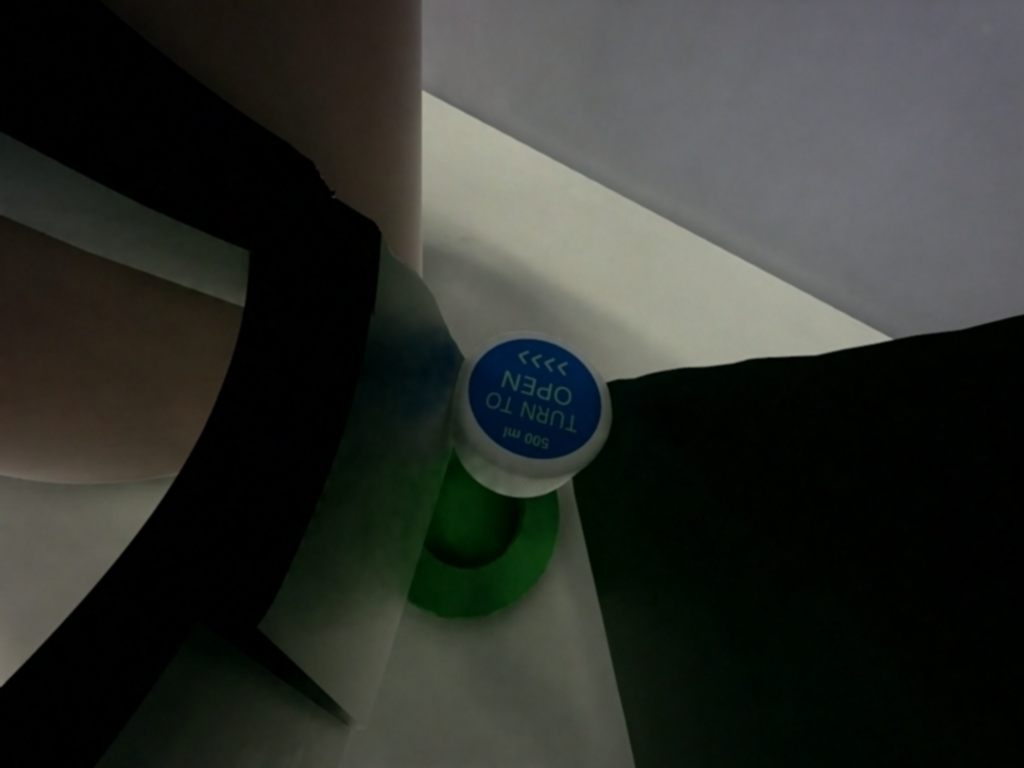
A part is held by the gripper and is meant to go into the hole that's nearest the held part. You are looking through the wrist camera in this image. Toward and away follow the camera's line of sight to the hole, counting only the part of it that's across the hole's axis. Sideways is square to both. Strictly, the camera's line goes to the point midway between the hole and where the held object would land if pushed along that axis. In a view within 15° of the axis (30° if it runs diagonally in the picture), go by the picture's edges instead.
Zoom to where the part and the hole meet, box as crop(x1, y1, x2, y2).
crop(250, 280, 620, 650)
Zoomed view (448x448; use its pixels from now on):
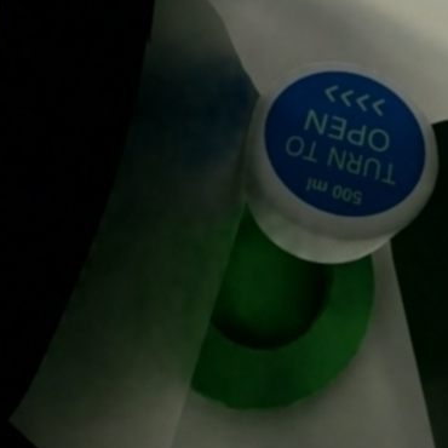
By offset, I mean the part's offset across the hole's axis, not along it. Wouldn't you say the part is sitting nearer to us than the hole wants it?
No
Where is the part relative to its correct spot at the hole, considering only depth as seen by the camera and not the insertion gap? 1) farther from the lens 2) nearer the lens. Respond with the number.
1
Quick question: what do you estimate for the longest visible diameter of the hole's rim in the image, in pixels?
143 px
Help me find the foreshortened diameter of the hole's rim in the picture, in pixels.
134 px
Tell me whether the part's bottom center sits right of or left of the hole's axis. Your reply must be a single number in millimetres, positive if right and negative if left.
3.8
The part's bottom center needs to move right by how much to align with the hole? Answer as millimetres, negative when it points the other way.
-3.8
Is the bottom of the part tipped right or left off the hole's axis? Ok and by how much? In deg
0°
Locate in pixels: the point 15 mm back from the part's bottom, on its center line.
(344, 140)
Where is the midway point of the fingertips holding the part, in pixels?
(333, 104)
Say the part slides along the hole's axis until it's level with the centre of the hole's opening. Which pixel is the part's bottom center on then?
(302, 229)
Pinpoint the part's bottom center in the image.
(326, 178)
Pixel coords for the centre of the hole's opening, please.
(268, 270)
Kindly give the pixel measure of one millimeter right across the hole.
4.2
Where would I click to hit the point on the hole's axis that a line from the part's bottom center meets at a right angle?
(281, 230)
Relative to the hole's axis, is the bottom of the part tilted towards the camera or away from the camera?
Away
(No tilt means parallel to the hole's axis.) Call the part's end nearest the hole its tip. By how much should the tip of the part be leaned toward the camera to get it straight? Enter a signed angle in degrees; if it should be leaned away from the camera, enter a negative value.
3°
